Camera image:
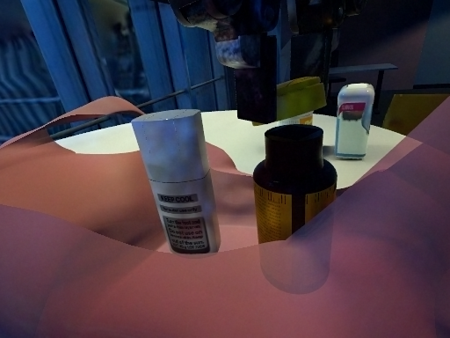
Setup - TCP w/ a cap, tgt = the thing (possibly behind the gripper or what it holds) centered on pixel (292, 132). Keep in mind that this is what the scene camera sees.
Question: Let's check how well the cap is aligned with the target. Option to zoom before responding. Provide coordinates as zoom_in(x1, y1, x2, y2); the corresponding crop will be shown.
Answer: zoom_in(240, 90, 360, 210)
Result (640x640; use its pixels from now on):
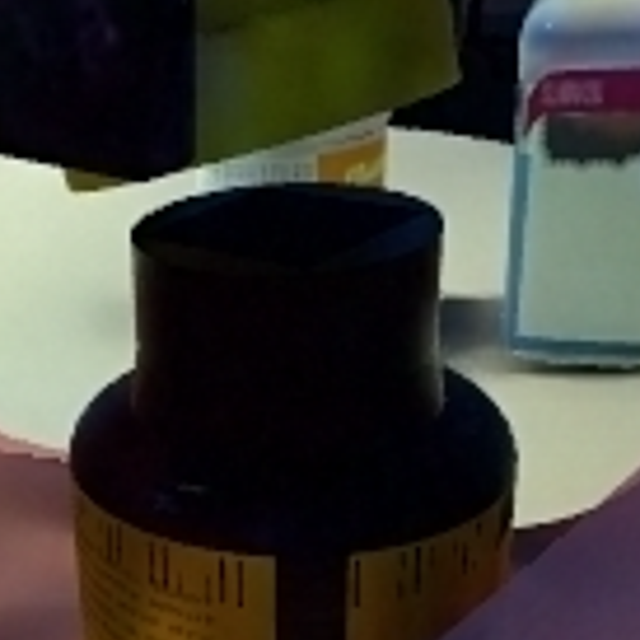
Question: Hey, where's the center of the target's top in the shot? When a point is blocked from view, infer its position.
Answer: (281, 224)
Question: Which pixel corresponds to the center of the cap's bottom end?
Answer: (255, 135)
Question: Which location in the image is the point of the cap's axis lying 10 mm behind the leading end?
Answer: (232, 40)
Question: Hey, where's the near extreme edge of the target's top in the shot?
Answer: (283, 275)
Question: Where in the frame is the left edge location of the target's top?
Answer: (129, 231)
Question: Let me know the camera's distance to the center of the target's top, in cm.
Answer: 14.0 cm
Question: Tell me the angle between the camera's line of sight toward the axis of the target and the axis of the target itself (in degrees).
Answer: 73
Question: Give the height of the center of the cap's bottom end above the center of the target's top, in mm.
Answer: 9.2
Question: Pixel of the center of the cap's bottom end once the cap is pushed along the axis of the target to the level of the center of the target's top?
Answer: (256, 221)
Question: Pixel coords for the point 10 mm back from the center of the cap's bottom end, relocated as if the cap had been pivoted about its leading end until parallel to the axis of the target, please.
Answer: (253, 37)
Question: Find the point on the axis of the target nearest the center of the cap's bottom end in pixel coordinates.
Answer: (281, 137)
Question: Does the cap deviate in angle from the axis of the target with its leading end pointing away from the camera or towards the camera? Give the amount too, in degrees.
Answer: 9 degrees towards
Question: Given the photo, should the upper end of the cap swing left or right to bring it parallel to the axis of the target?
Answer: right
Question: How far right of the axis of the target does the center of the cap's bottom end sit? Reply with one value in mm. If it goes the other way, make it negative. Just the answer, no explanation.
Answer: -2.6
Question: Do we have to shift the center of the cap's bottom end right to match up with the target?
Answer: yes
